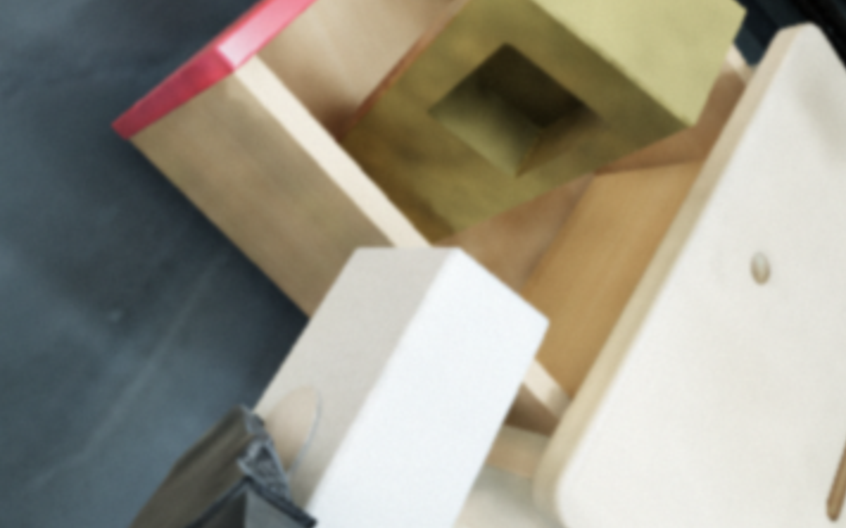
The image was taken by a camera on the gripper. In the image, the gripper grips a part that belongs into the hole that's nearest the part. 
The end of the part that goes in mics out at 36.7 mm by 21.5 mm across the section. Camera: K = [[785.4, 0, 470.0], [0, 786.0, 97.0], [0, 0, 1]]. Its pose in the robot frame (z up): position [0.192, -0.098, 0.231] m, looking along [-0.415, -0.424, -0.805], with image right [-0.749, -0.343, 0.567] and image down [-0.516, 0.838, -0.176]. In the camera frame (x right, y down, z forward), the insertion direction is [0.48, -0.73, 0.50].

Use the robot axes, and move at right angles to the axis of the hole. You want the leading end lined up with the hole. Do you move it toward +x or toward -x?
+x
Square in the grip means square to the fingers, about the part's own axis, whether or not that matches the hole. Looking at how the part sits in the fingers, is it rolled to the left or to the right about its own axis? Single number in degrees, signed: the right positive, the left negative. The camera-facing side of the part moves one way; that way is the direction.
-9.1
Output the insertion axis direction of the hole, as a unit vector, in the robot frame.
[-0.19, -0.98, 0.00]
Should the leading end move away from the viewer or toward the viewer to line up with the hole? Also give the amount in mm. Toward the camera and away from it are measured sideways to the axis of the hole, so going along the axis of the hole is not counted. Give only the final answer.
toward, 0.1 mm
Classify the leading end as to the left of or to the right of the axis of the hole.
right
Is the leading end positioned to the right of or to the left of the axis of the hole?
right
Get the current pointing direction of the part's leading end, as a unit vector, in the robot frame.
[-0.15, -0.99, 0.04]
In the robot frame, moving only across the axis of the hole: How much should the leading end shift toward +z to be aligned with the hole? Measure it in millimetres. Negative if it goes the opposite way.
-2.2
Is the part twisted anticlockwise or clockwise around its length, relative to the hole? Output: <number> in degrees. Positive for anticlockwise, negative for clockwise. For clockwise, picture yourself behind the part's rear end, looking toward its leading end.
-11.8
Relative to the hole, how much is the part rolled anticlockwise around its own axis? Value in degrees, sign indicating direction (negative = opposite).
-11.8
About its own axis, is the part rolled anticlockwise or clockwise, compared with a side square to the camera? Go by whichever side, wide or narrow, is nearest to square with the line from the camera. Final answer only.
clockwise
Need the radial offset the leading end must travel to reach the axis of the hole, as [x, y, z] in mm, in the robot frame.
[4.5, -0.9, -2.2]
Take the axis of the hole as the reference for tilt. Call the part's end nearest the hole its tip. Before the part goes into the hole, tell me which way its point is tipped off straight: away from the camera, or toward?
Toward
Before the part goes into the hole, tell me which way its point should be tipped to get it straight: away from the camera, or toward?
Away
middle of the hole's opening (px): (510, 118)
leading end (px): (446, 280)
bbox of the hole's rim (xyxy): [425, 40, 614, 179]
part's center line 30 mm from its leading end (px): (352, 446)
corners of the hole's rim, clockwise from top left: (425, 111), (506, 40), (614, 126), (513, 179)
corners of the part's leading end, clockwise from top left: (356, 245), (457, 244), (553, 321), (438, 307)
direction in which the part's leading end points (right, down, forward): [0.47, -0.76, 0.45]
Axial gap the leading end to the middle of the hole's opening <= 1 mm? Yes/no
no
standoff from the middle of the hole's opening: 34.1 mm
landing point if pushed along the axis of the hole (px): (533, 132)
